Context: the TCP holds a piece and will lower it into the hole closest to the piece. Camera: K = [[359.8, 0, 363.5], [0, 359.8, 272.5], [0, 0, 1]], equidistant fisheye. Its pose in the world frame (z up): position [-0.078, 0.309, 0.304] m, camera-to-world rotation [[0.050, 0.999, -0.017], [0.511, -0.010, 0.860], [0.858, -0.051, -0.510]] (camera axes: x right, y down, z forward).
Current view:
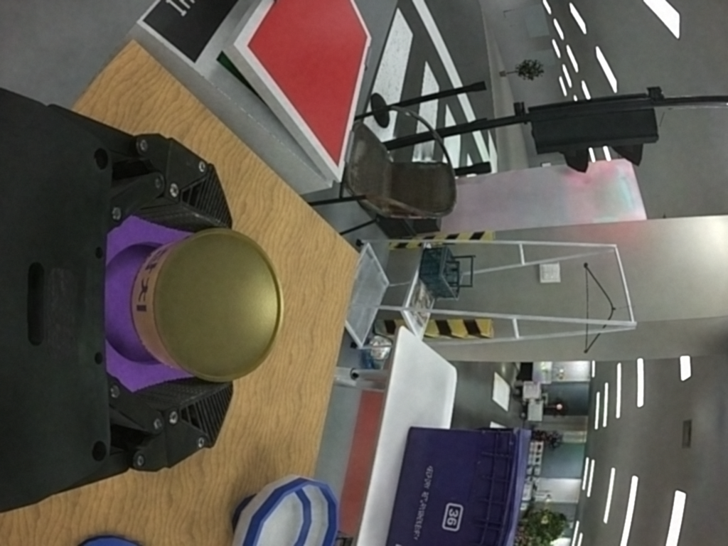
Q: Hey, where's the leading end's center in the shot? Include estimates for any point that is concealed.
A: [190, 304]
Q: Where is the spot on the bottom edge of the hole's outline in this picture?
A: [153, 365]
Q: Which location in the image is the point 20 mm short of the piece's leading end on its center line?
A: [206, 304]
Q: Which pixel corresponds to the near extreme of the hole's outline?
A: [95, 301]
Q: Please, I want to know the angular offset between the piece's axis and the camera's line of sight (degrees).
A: 26
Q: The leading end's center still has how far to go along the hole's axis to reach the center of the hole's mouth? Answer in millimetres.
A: 34.1 mm
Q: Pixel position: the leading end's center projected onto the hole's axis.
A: [177, 304]
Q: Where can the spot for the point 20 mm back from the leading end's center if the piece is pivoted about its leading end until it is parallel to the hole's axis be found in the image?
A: [209, 305]
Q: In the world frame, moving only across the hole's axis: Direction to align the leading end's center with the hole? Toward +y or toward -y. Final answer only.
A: -y
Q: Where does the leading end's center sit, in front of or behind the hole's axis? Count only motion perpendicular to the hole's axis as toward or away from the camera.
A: behind
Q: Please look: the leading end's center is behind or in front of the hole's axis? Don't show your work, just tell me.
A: behind
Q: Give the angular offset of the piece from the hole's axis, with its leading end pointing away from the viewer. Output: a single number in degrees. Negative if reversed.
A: +5
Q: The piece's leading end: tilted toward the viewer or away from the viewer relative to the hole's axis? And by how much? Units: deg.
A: 5 degrees away
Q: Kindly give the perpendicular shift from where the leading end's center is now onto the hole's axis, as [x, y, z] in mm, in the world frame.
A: [-0.8, -8.5, 0.0]
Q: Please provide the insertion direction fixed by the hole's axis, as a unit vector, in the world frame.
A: [0.00, 0.00, -1.00]
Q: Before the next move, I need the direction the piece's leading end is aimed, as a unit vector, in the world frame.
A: [0.02, 0.09, -1.00]
